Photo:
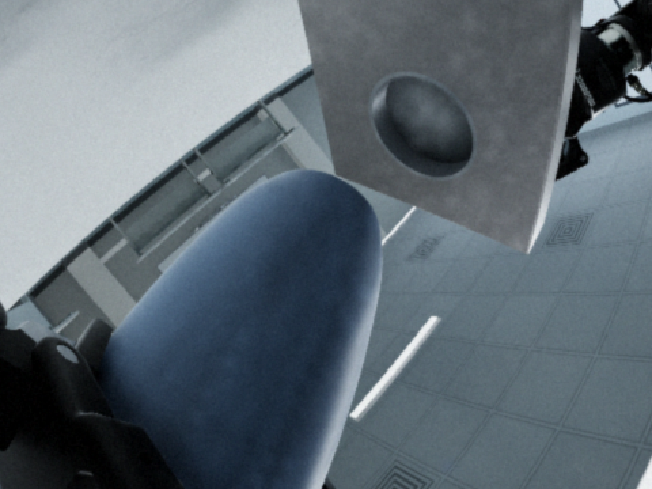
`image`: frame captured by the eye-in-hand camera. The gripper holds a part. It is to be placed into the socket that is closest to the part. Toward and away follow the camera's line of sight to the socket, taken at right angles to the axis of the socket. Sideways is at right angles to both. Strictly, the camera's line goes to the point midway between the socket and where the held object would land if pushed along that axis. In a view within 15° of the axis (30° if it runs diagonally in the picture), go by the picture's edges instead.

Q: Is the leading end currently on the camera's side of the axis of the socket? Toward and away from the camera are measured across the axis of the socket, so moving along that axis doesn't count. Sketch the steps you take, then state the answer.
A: Leading end at [322, 215], socket at [420, 129]
Gap along the axis ≈ 86.4 mm
Pushed straight in, it lands at [430, 110]
Its miss has a component of 20.3 px towards the camera
Scale that way ≈ 1.38 px/mm
Offset = 20.3 / 1.38 = 14.7 mm
Answer: yes
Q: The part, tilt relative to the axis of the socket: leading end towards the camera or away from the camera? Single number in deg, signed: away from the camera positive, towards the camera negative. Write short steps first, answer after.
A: If it were straight, the part would be seen about 62° from end-on
It's seen about 51° from end-on
Its back end leans 62 - 51 = 11° towards the camera, so its leading end points away from the camera
Answer: +11
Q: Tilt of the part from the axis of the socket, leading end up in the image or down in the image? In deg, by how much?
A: up, 13°
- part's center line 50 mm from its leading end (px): [263, 321]
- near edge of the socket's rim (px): [452, 97]
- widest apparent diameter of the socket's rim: 116 px
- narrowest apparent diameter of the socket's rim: 81 px
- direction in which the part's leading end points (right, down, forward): [0.39, -0.70, 0.60]
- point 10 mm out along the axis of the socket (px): [410, 138]
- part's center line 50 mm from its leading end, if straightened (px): [230, 305]
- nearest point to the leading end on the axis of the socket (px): [315, 232]
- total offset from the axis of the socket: 15.0 mm
